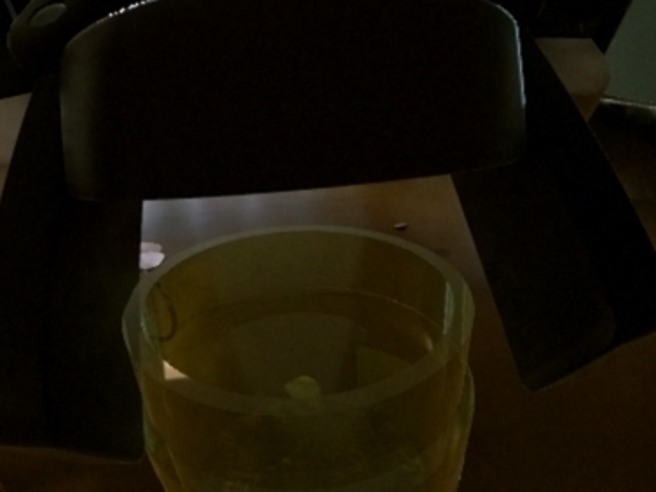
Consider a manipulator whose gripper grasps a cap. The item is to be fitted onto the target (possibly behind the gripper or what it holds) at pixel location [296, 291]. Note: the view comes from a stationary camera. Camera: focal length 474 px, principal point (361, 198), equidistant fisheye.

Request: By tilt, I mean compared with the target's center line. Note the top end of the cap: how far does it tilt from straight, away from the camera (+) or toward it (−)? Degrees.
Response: 12°

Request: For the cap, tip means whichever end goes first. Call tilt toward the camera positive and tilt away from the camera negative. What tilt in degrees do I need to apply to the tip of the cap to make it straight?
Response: -12°

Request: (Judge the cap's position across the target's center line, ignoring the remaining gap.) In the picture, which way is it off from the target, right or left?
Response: right

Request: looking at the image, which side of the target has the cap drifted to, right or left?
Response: right

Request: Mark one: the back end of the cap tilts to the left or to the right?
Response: left
